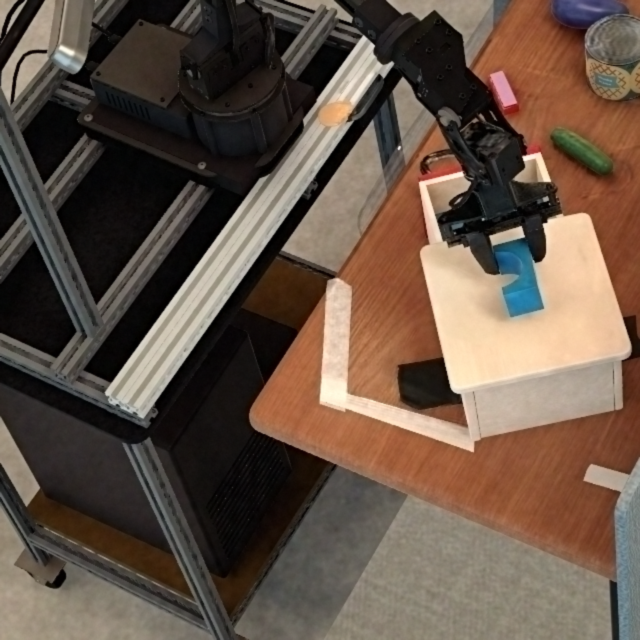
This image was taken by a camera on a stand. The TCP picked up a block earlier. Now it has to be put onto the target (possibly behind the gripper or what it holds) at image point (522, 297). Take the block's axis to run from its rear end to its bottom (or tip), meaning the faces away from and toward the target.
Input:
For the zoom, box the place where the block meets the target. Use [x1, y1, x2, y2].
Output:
[280, 60, 640, 420]
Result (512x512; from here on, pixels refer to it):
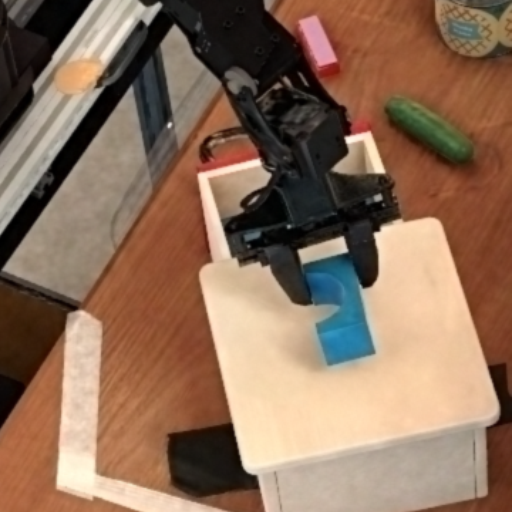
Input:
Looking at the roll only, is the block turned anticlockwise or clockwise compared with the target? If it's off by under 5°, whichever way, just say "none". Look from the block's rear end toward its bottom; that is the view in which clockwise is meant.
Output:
none
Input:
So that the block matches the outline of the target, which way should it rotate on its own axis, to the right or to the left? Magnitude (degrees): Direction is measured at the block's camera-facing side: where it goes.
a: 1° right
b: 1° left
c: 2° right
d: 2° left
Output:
c
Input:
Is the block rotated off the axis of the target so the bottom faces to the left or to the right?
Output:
right
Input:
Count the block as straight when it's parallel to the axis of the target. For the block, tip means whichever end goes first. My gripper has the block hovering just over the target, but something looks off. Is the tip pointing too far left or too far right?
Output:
Too far right.
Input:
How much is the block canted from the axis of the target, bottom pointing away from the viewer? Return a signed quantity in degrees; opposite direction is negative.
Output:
-8
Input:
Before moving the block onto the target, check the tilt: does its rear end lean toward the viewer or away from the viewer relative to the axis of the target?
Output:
away
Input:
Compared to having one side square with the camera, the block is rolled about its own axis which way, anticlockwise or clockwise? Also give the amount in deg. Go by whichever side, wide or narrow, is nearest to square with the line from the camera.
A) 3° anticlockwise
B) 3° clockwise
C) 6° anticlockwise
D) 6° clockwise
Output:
B
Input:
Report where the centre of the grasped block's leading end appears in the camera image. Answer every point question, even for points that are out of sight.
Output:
(343, 324)
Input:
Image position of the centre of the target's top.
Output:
(345, 337)
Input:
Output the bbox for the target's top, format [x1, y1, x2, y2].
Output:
[197, 212, 502, 469]
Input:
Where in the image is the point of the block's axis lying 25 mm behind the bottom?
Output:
(335, 296)
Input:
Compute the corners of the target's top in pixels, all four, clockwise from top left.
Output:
(197, 264), (440, 212), (502, 415), (244, 469)
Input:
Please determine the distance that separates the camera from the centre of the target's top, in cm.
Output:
158.2 cm
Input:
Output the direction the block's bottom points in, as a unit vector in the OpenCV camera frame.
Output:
[0.28, 0.65, 0.70]
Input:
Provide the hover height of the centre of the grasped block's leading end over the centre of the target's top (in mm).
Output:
15 mm
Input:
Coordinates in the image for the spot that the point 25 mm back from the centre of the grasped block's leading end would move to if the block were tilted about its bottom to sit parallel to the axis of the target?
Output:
(341, 300)
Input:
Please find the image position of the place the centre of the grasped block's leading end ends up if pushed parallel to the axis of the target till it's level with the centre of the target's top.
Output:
(345, 339)
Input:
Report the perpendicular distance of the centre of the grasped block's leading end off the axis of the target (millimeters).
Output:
1 mm
